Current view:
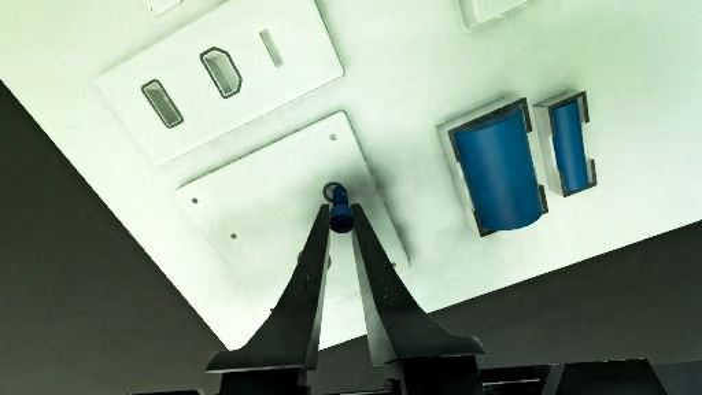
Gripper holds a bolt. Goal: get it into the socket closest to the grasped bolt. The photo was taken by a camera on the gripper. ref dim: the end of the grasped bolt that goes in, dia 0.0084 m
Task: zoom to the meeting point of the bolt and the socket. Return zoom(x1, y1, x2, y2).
zoom(280, 120, 420, 260)
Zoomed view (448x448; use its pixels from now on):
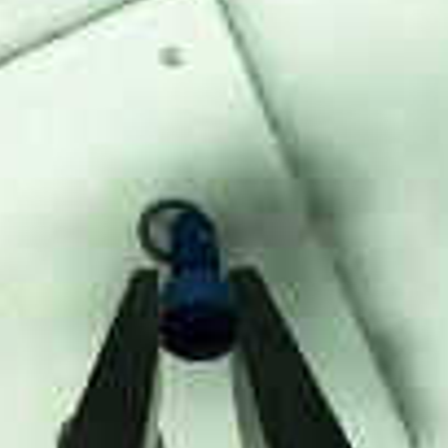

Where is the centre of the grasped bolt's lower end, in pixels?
[191, 229]

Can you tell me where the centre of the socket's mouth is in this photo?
[173, 231]

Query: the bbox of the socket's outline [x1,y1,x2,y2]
[149, 209, 197, 253]

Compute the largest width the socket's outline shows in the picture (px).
49 px

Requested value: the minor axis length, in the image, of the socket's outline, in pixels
45 px

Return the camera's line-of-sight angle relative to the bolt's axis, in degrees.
33 degrees

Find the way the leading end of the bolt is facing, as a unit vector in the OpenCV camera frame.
[-0.07, -0.56, 0.82]

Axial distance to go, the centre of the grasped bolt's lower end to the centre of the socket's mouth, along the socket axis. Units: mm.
2 mm

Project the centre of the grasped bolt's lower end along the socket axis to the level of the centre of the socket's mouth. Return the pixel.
[192, 225]

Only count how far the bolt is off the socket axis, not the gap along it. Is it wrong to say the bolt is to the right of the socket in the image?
No

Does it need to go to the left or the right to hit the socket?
left

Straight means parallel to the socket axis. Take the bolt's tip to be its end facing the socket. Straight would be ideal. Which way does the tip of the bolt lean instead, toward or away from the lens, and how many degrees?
Toward the lens, 13°

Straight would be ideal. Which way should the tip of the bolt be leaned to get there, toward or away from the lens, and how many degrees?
Away from the lens, 13°

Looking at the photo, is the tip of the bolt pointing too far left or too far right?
It's pointing too far left.

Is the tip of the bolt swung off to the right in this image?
No.
